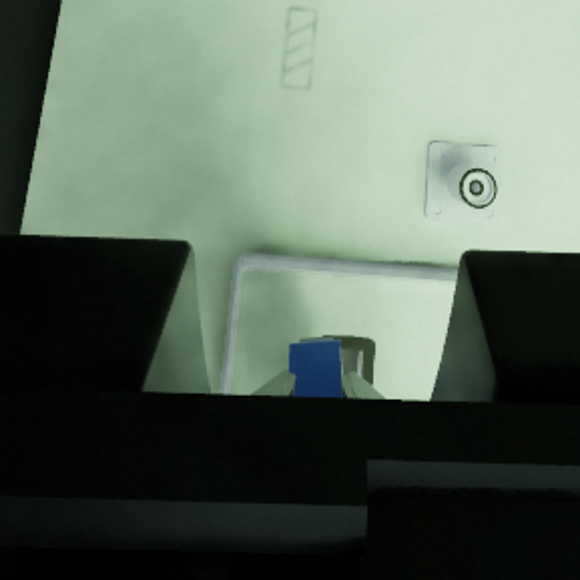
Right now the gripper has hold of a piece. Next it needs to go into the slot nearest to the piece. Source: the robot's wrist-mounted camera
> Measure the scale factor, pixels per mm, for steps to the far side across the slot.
5.3

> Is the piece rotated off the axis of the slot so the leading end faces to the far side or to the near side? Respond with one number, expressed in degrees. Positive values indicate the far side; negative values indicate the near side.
2.1

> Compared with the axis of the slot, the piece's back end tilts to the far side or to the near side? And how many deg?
Near side, 2.1 deg

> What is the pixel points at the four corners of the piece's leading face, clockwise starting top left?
(300, 338), (333, 336), (339, 441), (304, 444)

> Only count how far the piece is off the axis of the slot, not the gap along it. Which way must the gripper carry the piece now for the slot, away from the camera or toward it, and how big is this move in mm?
Away from the camera, 7.1 mm.

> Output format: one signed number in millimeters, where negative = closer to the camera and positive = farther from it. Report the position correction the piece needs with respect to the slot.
7.1

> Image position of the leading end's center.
(319, 389)

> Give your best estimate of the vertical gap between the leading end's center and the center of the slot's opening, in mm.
14.0 mm

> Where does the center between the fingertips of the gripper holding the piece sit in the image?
(314, 393)

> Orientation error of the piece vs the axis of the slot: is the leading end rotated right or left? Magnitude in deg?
Right, 2.8 deg

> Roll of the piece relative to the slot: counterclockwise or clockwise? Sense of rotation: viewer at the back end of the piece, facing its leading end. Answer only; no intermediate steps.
Counterclockwise

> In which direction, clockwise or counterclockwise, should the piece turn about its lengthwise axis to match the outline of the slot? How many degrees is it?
Clockwise, 8.7 deg

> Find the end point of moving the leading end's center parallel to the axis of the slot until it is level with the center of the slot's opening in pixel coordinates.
(316, 367)

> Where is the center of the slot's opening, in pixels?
(343, 399)
